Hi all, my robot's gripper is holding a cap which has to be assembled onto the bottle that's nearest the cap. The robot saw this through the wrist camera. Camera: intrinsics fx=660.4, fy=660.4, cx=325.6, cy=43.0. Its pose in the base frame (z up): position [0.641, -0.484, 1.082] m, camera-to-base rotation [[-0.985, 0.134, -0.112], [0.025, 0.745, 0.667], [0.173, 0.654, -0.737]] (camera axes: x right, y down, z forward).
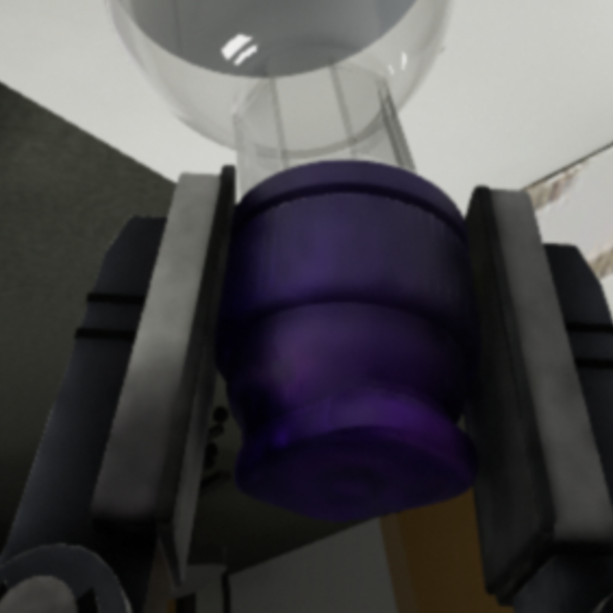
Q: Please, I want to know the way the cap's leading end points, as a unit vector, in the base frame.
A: [-0.20, 0.08, -0.98]
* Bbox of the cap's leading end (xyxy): [228, 156, 466, 308]
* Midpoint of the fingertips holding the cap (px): [348, 222]
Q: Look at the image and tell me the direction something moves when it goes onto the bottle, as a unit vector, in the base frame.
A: [0.00, 0.00, -1.00]
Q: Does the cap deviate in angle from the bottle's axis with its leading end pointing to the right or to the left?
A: Right
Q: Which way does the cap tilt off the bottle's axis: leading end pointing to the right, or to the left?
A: Right
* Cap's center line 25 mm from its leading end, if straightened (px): [393, 447]
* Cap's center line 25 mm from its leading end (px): [346, 444]
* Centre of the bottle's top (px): [337, 213]
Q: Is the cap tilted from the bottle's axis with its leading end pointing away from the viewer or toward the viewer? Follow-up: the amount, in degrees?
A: Away, 6°
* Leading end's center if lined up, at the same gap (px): [346, 255]
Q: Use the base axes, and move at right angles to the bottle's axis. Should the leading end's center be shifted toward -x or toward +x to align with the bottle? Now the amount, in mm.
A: +x, 0.1 mm
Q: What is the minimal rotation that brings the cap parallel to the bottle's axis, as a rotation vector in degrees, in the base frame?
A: [-5, -11, 0]
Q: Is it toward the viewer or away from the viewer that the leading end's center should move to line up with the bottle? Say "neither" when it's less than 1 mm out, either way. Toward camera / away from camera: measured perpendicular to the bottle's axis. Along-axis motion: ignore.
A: Away
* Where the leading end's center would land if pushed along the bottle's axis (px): [337, 199]
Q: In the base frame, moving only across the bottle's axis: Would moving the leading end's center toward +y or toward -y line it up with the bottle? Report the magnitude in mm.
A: +y, 3.6 mm
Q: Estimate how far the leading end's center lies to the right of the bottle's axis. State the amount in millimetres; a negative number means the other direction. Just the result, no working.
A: +0.5
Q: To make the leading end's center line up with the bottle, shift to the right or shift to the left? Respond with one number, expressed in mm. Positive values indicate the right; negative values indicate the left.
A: -0.5
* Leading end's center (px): [347, 240]
